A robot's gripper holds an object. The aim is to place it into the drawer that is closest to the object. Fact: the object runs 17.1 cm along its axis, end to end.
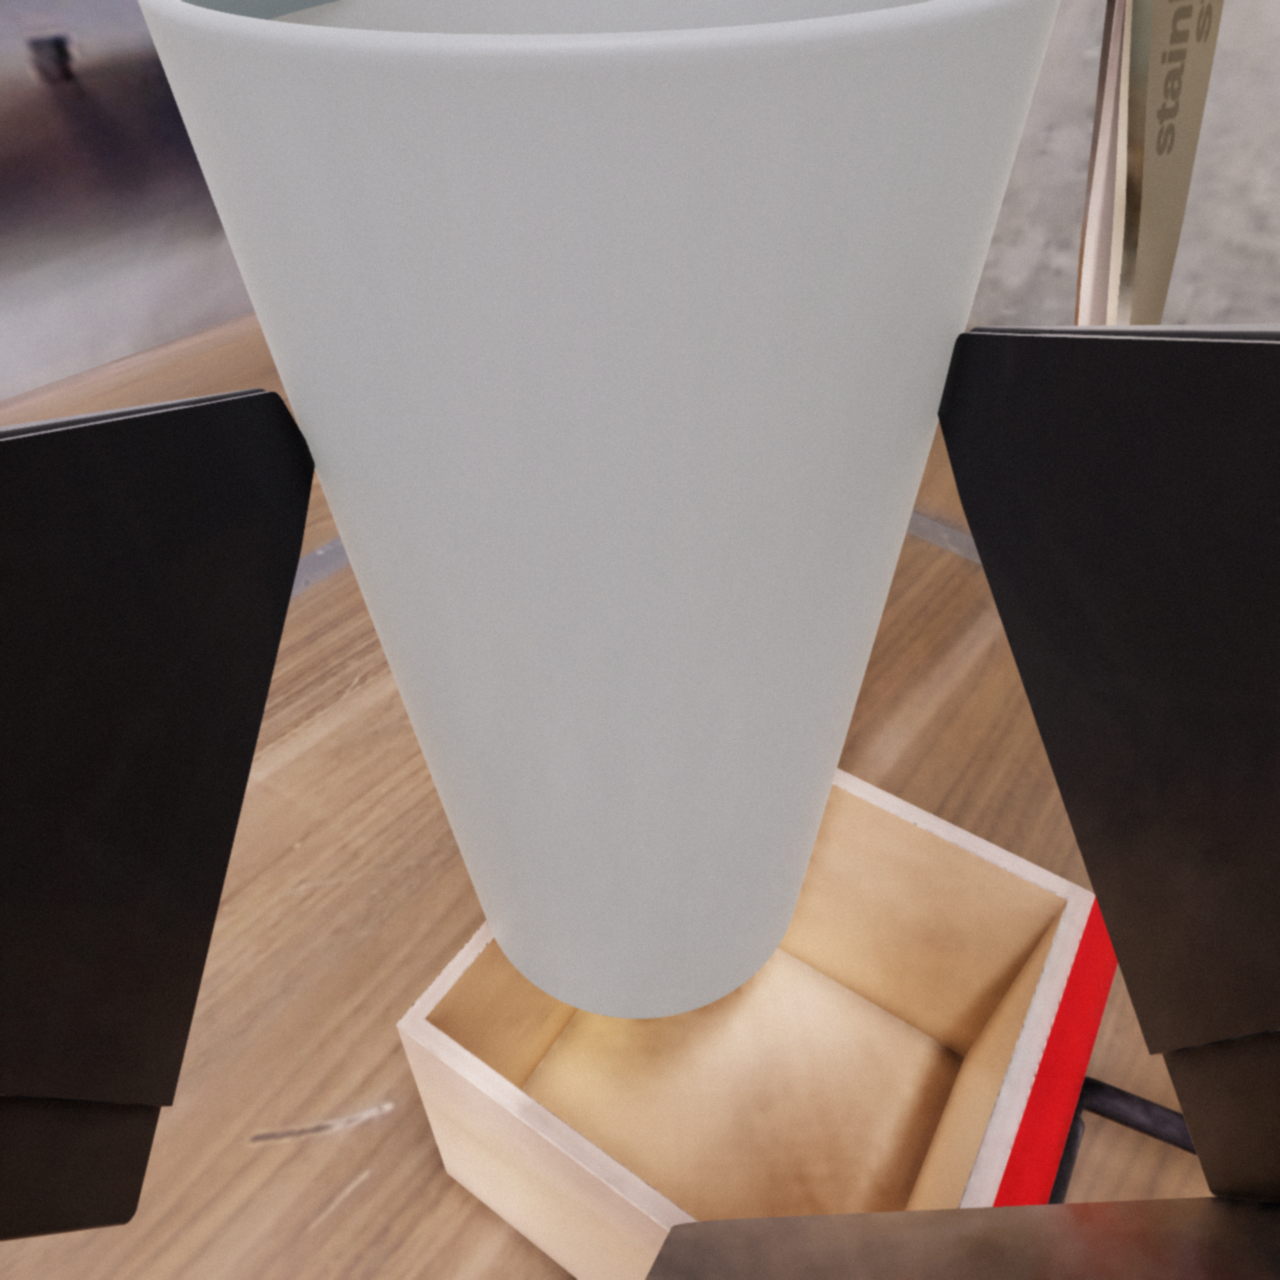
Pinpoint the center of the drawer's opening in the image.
(765,955)

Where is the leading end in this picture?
(639,866)

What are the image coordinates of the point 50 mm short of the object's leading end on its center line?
(634,723)

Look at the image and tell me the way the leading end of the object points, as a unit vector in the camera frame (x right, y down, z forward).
[0.02, 0.72, 0.70]

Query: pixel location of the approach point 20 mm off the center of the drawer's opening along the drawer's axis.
(778,907)

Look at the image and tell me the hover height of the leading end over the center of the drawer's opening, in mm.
3.9 mm

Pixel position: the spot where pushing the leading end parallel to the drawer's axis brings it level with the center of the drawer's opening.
(639,875)

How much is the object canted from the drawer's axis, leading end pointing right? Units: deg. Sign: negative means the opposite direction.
3

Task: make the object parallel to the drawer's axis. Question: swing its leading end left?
yes

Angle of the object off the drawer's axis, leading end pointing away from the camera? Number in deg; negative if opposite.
1

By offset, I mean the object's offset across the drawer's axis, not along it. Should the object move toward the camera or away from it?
toward
